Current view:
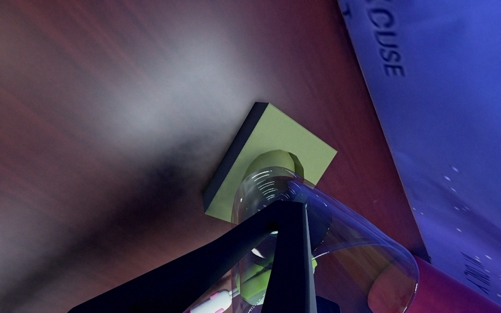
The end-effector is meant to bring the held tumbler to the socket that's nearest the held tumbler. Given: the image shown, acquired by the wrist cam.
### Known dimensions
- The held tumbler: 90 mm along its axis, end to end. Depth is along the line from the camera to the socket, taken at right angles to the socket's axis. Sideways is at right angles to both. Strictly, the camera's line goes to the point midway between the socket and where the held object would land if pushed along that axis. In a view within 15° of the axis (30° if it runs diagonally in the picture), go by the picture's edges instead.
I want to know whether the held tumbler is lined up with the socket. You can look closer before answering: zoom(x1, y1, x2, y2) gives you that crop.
zoom(100, 23, 390, 313)
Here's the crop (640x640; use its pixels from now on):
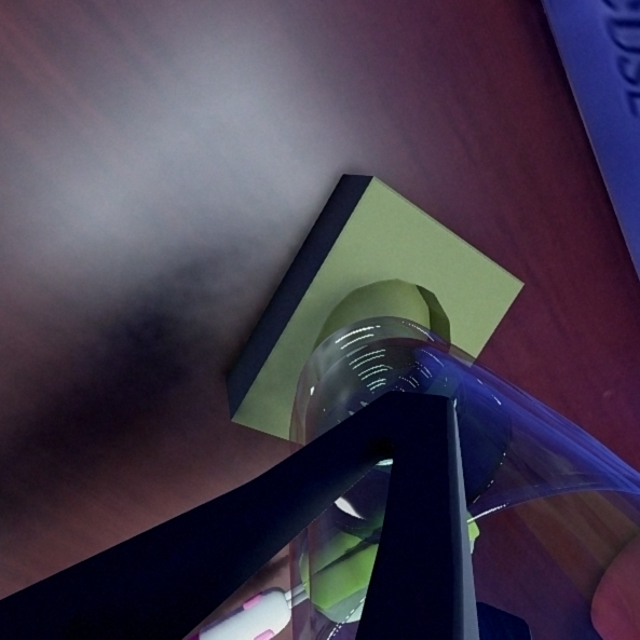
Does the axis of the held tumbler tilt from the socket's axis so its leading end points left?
No
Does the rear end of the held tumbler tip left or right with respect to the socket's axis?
Left
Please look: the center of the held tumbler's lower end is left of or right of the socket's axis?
Left
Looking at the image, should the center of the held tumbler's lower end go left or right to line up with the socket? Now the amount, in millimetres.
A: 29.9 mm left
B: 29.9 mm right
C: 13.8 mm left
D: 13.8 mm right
D
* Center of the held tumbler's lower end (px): [374, 387]
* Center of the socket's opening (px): [385, 350]
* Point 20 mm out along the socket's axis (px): [405, 370]
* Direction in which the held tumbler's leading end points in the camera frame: [-0.20, -0.34, 0.92]
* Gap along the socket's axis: 26.6 mm
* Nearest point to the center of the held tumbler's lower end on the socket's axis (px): [413, 378]
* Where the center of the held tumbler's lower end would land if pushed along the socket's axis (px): [350, 357]
